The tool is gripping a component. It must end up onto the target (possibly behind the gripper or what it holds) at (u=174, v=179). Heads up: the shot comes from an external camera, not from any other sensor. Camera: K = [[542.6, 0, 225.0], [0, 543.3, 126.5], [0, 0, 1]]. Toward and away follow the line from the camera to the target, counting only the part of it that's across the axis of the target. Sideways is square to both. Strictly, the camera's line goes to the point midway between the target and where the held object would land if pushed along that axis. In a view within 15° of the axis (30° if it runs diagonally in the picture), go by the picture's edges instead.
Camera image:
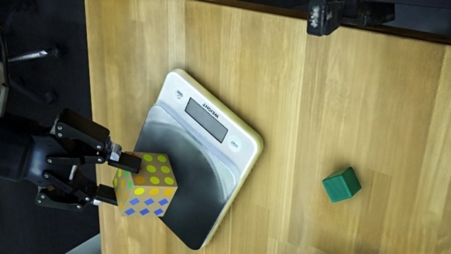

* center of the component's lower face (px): [165, 185]
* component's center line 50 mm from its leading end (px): [126, 183]
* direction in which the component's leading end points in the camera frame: [0.87, 0.08, 0.49]
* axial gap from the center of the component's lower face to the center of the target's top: 17 mm
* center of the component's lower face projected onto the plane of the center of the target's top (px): [174, 180]
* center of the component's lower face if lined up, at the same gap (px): [165, 184]
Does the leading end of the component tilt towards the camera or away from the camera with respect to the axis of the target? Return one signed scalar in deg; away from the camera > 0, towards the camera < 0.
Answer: -12.7
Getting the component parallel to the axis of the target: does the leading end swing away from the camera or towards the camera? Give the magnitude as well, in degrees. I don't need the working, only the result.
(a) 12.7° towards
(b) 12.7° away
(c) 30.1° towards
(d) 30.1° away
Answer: b
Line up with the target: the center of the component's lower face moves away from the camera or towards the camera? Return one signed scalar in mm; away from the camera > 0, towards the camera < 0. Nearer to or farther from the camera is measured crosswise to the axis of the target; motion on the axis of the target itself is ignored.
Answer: -1
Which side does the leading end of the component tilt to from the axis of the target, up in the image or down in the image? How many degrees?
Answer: down, 28.0°
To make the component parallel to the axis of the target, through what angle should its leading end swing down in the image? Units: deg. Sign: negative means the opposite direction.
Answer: -28.0
